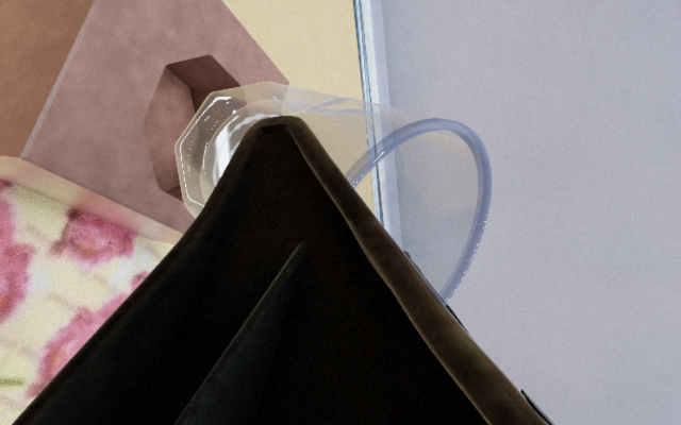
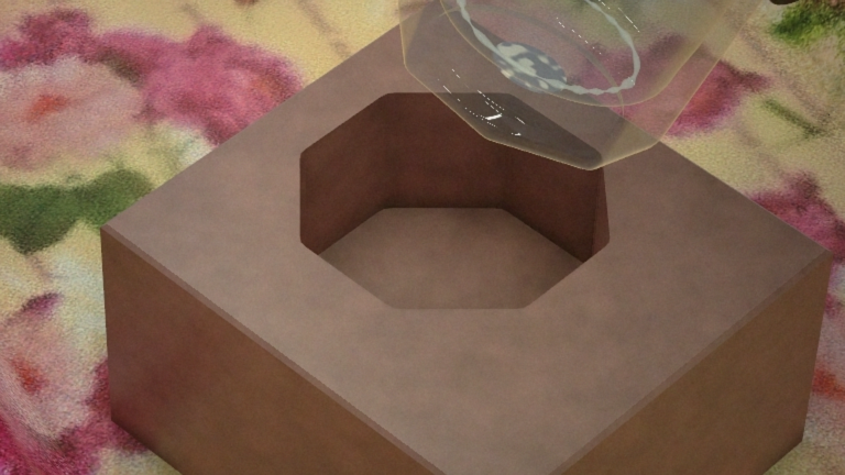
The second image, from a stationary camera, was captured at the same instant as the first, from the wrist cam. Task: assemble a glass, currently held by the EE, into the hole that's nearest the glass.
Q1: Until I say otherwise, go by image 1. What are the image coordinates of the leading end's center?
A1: [243, 155]

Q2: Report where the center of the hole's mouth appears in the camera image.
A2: [205, 133]

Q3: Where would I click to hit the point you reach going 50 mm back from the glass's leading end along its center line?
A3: [345, 217]

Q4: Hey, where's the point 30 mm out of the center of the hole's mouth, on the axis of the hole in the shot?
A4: [273, 138]

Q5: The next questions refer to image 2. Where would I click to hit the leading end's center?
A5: [523, 79]

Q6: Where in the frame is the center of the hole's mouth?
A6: [453, 197]

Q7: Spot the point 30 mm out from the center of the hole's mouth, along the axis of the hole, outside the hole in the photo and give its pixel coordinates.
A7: [459, 67]

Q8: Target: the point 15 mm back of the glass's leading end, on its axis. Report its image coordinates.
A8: [561, 8]

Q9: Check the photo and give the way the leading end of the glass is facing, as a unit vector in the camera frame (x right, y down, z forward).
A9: [-0.39, 0.75, 0.53]

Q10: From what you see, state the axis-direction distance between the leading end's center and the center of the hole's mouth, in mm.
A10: 25.0 mm

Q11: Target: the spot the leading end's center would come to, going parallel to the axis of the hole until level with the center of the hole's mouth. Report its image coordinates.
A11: [516, 186]

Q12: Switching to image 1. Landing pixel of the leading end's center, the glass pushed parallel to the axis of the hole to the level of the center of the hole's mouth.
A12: [185, 150]

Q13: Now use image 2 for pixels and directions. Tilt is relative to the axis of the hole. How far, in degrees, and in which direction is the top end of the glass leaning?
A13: 21° to the right

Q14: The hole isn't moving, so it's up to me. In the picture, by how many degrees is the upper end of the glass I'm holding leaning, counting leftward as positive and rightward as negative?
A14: -21°

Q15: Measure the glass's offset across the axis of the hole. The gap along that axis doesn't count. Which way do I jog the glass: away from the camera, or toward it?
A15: toward

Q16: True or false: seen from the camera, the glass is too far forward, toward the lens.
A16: False

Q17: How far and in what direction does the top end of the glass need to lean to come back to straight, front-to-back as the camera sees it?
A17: 11° toward the camera
